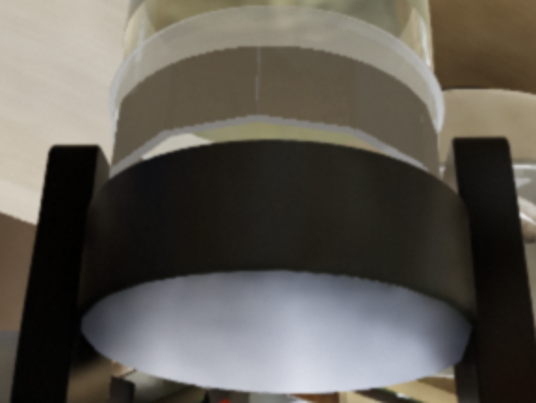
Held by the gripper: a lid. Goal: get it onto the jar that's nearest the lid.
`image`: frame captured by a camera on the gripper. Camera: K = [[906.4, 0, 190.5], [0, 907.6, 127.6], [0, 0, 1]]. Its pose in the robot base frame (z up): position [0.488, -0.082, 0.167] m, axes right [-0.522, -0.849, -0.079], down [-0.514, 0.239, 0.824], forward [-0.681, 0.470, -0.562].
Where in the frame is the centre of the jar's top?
(270, 212)
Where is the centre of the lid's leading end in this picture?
(274, 231)
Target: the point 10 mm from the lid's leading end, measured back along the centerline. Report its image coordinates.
(274, 302)
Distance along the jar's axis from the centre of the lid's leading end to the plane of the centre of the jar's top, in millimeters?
2.0 mm
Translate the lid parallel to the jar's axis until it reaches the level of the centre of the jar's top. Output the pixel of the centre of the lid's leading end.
(275, 218)
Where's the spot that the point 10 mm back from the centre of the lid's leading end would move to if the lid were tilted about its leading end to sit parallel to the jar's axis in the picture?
(272, 300)
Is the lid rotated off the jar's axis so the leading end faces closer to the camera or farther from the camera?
Closer
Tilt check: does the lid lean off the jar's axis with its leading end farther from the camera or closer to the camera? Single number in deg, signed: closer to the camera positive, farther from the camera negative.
4
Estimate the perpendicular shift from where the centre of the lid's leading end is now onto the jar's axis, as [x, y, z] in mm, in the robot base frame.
[1.9, -0.2, 0.0]
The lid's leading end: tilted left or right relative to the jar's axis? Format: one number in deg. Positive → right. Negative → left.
-1
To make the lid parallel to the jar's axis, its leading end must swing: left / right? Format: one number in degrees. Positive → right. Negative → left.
1
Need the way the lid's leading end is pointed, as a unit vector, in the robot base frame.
[0.07, -0.02, -1.00]
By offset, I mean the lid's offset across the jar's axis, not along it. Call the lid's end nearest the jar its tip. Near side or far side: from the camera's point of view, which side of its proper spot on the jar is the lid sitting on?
Far side
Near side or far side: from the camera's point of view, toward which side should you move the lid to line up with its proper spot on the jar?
Near side
